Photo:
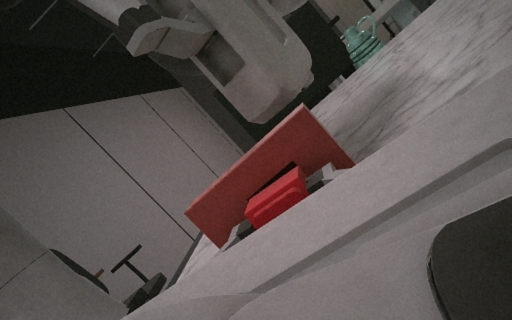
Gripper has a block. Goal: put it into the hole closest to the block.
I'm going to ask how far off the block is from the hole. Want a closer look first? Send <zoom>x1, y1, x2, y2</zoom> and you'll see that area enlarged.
<zoom>220, 100, 390, 270</zoom>
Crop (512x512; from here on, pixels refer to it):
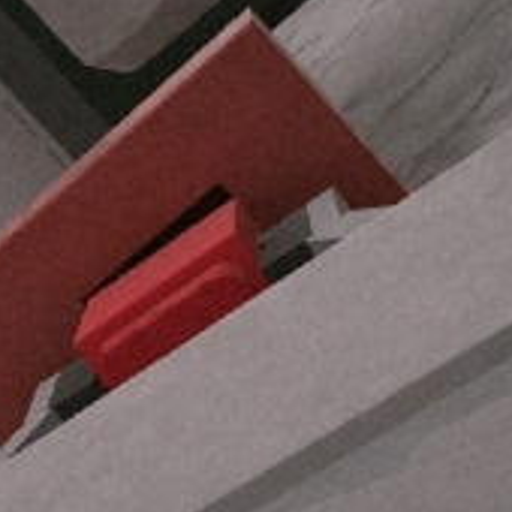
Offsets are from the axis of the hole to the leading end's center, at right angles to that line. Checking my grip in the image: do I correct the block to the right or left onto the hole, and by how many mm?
Left, 1 mm
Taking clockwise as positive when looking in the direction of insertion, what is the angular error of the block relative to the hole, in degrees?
5°
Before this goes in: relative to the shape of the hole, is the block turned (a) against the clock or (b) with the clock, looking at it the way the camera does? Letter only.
b
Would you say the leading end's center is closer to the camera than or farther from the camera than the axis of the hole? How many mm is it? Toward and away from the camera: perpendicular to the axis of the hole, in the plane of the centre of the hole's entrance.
2 mm farther
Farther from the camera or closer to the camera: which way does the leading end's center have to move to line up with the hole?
Closer
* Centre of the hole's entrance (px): [210, 309]
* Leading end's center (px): [216, 319]
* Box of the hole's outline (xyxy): [79, 181, 345, 429]
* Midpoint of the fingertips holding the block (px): [211, 318]
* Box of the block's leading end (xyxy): [88, 196, 346, 435]
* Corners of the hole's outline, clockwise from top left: [79, 300], [218, 181], [345, 319], [203, 429]
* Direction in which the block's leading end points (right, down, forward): [0.12, -0.26, 0.96]
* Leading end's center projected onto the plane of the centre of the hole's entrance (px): [216, 318]
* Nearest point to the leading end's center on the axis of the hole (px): [210, 311]
